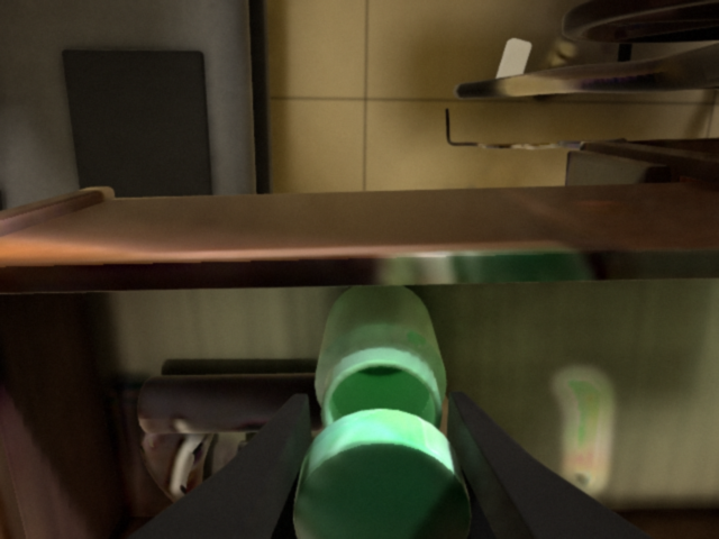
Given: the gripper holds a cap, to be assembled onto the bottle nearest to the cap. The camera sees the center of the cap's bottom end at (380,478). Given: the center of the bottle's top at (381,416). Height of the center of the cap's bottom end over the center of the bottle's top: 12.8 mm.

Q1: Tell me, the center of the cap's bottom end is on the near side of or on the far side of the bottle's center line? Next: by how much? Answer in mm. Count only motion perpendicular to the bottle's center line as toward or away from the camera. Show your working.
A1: Leading end at (380,478), bottle at (381,416)
Gap along the axis ≈ 12.8 mm
Pushed straight on, it lands at (379,438)
Its miss has a component of 22.0 px to the far side
Scale that way ≈ 4.28 px/mm
Offset = 22.0 / 4.28 = 5.1 mm
Answer: far side, 5.1 mm
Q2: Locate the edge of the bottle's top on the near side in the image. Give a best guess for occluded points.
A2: (380,360)
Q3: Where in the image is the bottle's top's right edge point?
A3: (443,415)
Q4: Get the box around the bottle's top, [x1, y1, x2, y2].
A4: [320, 360, 442, 468]
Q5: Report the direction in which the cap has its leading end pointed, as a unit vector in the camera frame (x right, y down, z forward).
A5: [0.01, -0.27, 0.96]
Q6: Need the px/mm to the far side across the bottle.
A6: 4.3
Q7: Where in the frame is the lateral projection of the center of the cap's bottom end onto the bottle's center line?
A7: (382,454)
